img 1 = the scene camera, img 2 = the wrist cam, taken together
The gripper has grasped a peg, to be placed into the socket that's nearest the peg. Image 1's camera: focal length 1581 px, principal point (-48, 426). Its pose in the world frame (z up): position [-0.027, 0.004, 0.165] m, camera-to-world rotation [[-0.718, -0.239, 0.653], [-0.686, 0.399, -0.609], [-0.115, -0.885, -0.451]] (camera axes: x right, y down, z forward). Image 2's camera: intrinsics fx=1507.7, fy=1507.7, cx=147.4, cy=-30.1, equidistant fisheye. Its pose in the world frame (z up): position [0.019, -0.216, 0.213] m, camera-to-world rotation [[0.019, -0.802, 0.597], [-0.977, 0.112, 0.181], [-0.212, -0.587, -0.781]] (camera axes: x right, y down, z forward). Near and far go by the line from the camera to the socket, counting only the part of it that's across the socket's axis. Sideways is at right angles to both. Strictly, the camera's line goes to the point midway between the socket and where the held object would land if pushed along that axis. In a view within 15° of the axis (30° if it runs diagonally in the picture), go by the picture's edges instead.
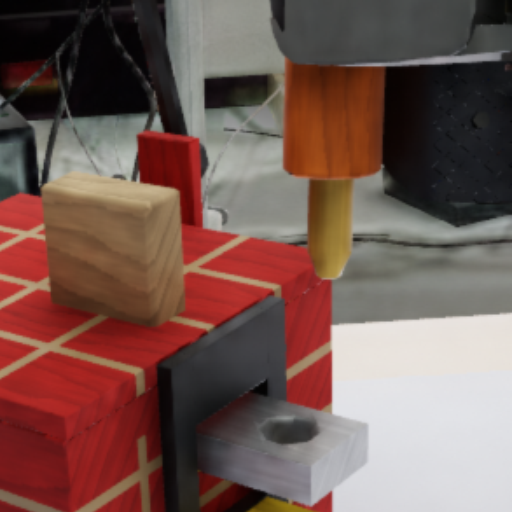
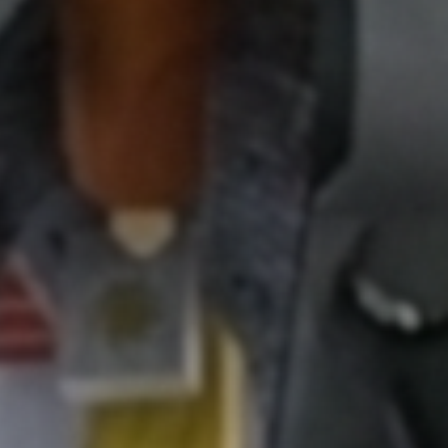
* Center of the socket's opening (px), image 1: (288, 429)
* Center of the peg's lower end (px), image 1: (328, 277)
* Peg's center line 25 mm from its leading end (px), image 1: (333, 104)
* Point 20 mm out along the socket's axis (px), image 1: (286, 308)
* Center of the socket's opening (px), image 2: (122, 309)
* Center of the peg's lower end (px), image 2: (142, 241)
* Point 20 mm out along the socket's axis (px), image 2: (81, 236)
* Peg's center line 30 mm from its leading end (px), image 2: (140, 68)
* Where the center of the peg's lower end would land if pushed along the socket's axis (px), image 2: (183, 324)
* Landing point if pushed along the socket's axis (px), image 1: (329, 413)
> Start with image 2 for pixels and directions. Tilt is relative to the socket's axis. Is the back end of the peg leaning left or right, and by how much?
Right, 12.8°
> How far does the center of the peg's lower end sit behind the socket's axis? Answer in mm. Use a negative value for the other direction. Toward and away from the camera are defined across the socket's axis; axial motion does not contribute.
-5.5
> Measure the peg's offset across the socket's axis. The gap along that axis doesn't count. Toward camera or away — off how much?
5.5 mm toward the camera.
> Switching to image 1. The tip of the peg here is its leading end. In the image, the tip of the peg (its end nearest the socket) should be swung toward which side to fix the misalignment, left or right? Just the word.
right
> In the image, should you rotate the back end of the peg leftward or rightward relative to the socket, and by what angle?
Leftward, 2.2°
